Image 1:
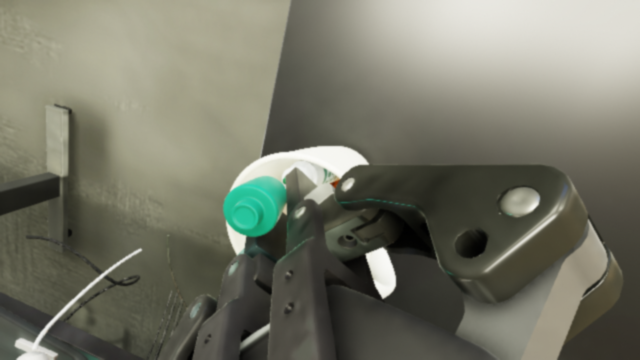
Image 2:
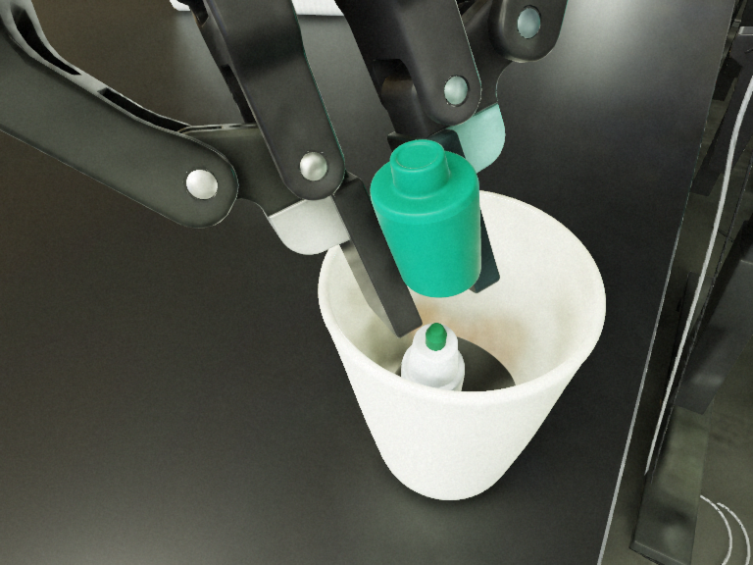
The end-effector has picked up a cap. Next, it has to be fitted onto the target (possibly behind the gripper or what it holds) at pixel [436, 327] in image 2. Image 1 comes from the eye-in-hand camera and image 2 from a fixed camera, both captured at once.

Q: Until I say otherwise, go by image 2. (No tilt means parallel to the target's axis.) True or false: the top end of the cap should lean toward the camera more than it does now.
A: False
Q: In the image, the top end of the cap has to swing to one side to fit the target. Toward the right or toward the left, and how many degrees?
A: Toward the right, 8°
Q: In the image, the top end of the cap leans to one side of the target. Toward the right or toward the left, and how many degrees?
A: Toward the left, 8°
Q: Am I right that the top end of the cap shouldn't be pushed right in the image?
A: No
